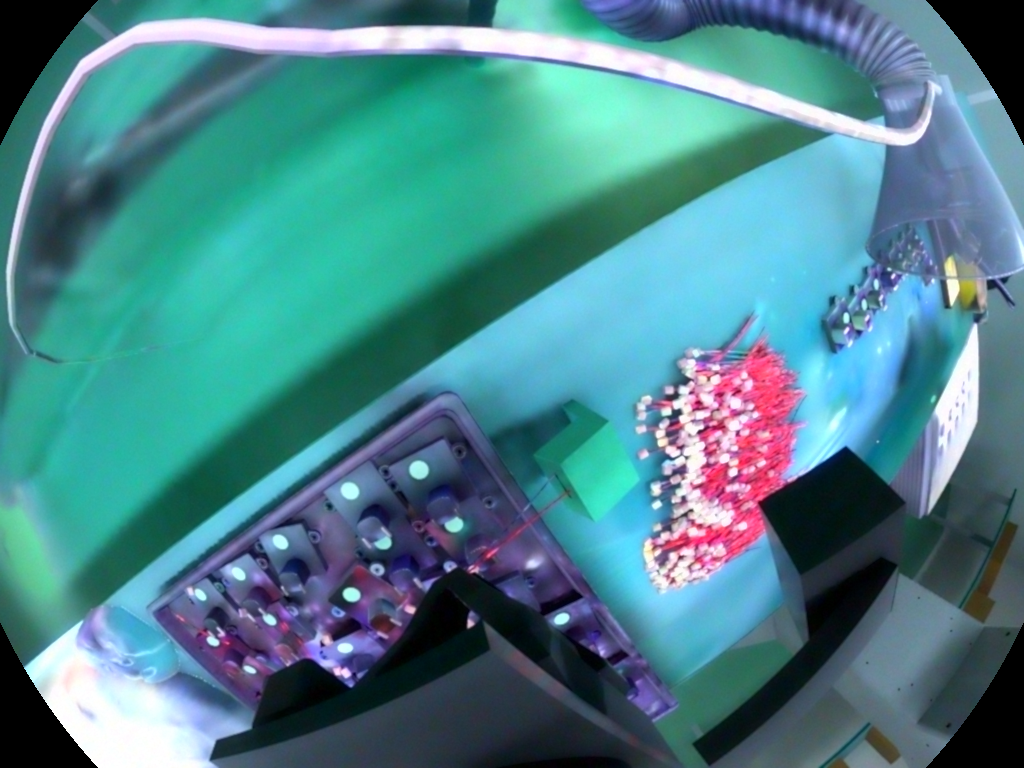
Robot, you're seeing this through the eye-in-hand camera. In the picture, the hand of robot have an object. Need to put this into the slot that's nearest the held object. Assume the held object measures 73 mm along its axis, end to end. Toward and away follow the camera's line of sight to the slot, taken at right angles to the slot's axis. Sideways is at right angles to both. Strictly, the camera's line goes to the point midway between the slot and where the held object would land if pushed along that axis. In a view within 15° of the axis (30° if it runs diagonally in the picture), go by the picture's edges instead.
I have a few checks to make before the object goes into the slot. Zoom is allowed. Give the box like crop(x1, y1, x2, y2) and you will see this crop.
crop(470, 440, 600, 570)
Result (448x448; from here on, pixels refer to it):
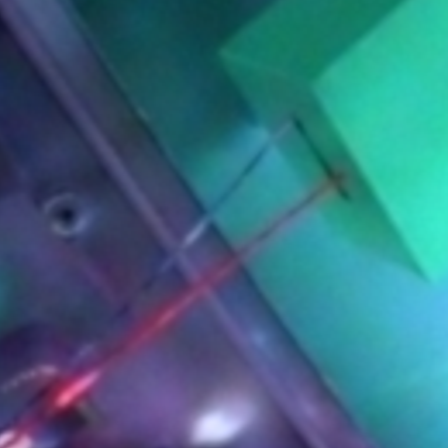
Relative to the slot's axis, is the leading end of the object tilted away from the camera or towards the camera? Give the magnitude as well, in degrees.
0 degrees
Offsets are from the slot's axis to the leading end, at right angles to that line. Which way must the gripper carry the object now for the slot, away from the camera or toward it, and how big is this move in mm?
Away from the camera, 8.3 mm.
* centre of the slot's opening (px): (321, 160)
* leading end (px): (322, 142)
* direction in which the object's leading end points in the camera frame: [0.73, -0.59, 0.35]
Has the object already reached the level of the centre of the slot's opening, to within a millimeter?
yes
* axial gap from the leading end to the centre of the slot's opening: 0.0007 m
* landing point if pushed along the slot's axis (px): (326, 138)
